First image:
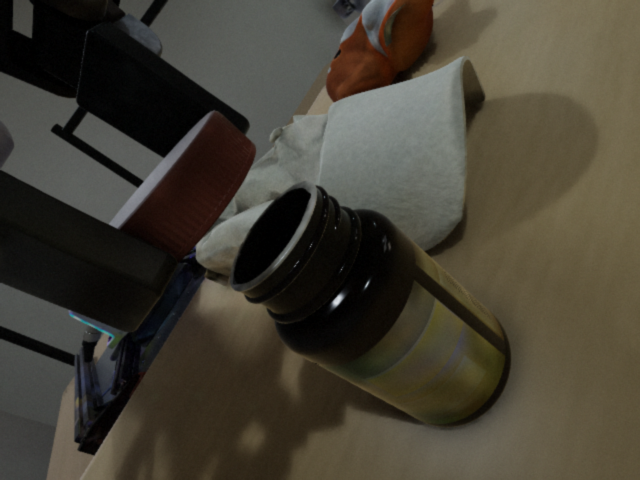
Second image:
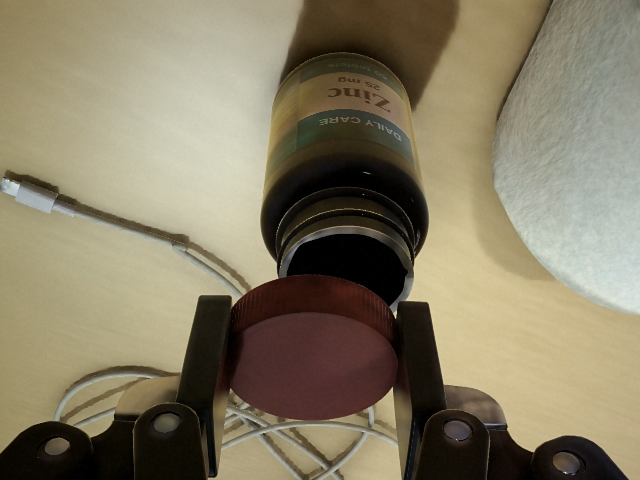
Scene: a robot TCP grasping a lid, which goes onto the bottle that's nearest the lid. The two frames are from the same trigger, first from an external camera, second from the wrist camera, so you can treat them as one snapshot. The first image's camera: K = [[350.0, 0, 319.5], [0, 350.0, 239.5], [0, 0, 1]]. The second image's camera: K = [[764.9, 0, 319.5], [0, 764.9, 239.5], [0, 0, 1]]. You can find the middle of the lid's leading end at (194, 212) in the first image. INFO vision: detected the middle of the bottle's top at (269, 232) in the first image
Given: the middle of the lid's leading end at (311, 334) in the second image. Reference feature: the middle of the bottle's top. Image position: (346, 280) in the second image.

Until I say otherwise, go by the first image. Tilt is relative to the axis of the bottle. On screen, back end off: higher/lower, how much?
Higher, 3°
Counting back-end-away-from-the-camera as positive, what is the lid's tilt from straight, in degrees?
-3 degrees
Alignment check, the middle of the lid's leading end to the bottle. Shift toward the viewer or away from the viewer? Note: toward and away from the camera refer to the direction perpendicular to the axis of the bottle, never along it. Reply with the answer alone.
Away
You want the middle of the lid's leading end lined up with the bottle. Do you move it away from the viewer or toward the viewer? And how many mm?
6 mm away
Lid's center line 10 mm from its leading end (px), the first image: (154, 183)
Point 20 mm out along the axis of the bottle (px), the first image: (205, 186)
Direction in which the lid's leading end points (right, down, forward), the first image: [0.66, 0.58, 0.48]
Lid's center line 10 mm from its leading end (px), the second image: (310, 368)
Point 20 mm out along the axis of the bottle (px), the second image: (347, 337)
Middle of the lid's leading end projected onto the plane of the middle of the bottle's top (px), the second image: (312, 280)
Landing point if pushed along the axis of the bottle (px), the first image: (261, 257)
